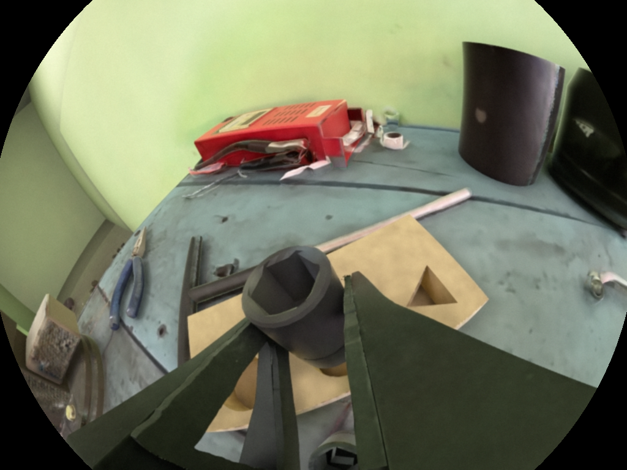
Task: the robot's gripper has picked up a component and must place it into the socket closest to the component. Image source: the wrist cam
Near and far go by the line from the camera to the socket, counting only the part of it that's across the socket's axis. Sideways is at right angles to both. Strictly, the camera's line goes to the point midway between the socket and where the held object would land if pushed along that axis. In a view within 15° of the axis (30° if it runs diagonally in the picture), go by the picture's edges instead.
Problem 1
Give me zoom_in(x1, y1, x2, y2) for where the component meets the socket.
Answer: zoom_in(250, 250, 420, 420)
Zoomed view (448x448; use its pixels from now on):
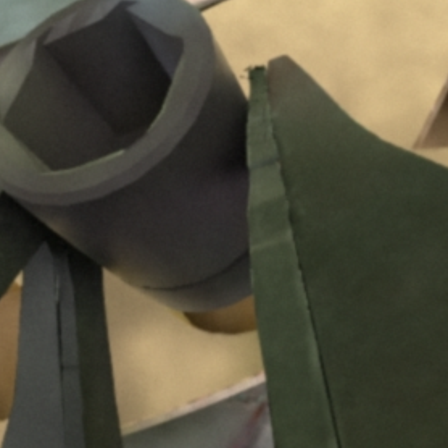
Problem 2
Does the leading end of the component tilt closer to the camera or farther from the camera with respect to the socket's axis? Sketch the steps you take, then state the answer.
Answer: If it were straight, the component would be seen about 19° from end-on
It's seen about 31° from end-on
Its back end leans 31 - 19 = 12° farther from the camera, so its leading end points closer to the camera
Final answer: closer
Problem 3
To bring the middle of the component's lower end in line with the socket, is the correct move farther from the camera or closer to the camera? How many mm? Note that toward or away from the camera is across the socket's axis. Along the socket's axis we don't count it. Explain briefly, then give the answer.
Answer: Leading end at (206, 225), socket at (231, 246)
Gap along the axis ≈ 22.2 mm
Pushed straight in, it lands at (227, 256)
Its miss has a component of 6.6 px closer to the camera
Scale that way ≈ 5.04 px/mm
Offset = 6.6 / 5.04 = 1.3 mm
Final answer: farther, 1.3 mm
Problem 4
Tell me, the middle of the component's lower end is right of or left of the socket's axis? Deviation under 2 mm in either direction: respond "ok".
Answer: ok
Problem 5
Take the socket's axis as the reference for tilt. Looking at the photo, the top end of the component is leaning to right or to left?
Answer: left
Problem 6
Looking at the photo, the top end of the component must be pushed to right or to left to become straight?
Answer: right
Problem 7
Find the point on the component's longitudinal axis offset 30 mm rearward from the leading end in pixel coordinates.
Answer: (117, 121)
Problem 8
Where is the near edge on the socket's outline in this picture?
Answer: (278, 320)
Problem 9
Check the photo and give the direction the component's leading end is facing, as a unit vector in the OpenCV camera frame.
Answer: [0.39, 0.72, 0.58]
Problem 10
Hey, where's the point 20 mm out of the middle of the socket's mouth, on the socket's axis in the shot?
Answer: (213, 217)
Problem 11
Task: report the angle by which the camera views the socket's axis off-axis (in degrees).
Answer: 16°
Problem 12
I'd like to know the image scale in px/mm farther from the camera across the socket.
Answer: 5.0
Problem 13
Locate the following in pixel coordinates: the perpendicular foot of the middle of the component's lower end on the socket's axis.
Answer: (211, 213)
